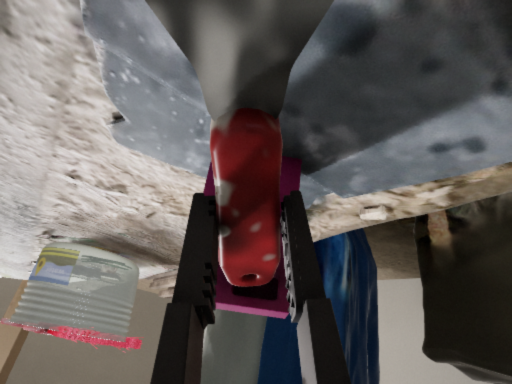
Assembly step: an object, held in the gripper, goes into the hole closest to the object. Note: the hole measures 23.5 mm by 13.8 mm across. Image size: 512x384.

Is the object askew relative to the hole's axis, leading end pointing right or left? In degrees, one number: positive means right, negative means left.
0

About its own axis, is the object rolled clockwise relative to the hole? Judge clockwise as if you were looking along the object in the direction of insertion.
No

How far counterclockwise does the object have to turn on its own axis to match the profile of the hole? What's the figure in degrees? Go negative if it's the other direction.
-11

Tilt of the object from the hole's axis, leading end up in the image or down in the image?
Down

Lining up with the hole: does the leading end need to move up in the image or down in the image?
Down

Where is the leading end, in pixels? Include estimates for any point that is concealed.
[249, 274]

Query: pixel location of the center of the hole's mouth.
[255, 283]

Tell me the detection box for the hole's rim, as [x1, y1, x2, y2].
[230, 266, 280, 301]

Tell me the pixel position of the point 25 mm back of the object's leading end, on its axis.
[249, 252]

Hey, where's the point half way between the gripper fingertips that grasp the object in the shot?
[247, 207]

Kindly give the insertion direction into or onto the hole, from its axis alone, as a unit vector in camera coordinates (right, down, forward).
[-0.01, 0.46, 0.89]

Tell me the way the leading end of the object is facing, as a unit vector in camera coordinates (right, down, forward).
[0.00, 0.60, 0.80]

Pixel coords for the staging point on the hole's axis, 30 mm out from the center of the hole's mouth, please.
[256, 268]

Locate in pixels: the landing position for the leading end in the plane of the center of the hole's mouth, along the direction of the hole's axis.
[249, 277]

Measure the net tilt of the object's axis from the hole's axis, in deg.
9
